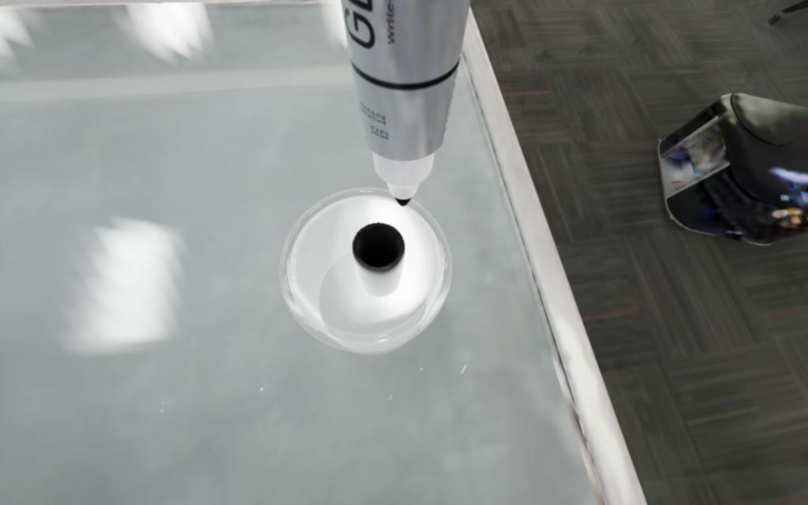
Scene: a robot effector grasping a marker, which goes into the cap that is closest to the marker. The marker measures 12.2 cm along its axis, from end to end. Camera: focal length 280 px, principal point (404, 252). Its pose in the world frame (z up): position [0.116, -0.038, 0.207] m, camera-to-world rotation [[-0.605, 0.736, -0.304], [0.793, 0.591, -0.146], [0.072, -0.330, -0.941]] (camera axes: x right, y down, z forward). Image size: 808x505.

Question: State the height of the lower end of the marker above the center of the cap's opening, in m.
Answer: 0.0141

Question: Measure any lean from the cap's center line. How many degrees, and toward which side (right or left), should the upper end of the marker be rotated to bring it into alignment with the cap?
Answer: 4° to the right

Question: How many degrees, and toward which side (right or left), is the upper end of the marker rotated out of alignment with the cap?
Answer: 4° to the left

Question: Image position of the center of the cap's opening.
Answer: (378, 245)

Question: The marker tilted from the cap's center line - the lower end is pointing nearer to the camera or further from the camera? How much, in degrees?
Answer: 5 degrees nearer

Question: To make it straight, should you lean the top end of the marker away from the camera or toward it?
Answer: toward

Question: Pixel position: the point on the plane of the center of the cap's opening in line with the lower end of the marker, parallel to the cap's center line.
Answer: (399, 226)

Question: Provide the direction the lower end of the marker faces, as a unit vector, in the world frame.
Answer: [0.04, 0.11, -0.99]

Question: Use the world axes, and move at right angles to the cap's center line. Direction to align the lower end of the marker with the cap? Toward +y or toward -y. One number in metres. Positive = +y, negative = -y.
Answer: -0.0011

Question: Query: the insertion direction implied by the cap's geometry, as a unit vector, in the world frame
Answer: [0.00, 0.00, -1.00]

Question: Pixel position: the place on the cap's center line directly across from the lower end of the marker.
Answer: (377, 226)

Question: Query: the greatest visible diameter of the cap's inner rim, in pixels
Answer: 45

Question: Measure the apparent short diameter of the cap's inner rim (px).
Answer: 41

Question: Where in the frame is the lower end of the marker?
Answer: (403, 204)

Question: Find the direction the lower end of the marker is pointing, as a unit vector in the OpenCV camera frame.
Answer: [-0.01, 0.42, 0.91]

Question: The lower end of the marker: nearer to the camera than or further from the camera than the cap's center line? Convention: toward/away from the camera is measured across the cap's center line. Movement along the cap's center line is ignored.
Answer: Further

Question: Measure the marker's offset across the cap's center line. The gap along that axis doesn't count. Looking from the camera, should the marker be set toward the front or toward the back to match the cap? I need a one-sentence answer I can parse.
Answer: It should be set toward the front.

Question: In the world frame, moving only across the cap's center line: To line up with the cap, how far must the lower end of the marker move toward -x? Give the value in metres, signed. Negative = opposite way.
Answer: -0.0092

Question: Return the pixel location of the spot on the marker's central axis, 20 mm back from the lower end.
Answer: (403, 145)

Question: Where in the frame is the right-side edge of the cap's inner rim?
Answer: (400, 247)

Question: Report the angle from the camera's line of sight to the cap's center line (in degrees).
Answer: 21
